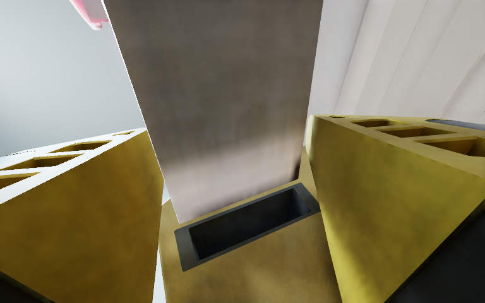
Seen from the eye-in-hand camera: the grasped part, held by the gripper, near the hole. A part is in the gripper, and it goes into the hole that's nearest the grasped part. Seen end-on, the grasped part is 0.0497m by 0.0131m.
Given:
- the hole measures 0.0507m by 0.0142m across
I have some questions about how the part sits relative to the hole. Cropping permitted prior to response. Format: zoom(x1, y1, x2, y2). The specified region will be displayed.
zoom(60, 3, 360, 303)
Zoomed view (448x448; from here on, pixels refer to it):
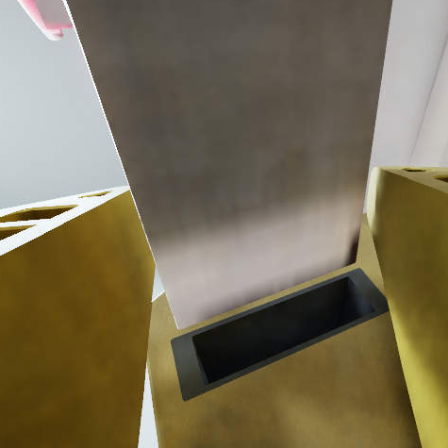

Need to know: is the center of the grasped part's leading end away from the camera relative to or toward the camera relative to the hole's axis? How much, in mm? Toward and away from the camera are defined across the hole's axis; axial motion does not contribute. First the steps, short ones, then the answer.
Leading end at [265, 277], hole at [286, 323]
Gap along the axis ≈ 12.5 mm
Pushed straight in, it lands at [267, 304]
Its miss has a component of 19.1 px away from the camera
Scale that way ≈ 3.04 px/mm
Offset = 19.1 / 3.04 = 6.3 mm
Final answer: away, 6.3 mm

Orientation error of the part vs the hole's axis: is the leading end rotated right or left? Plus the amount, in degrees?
right, 1°

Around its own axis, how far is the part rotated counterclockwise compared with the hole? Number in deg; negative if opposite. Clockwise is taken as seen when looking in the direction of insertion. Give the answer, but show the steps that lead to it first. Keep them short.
Across its leading end, its midline runs from [173, 311] to [342, 250]
Matched to the hole, that would run from [172, 309] to [343, 251]
So it's rolled about 1° counterclockwise
Final answer: +1

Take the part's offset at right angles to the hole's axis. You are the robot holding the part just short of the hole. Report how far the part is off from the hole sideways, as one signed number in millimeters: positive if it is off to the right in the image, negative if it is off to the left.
-5.4 mm

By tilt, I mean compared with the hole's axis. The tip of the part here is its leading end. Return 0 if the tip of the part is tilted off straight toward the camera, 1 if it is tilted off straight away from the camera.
0

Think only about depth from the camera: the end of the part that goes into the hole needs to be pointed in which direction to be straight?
Away from the camera
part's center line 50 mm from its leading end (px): [250, 78]
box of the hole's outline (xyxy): [191, 275, 376, 386]
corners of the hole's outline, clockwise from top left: [191, 336], [348, 275], [376, 311], [204, 386]
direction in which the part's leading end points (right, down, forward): [0.04, 0.82, 0.57]
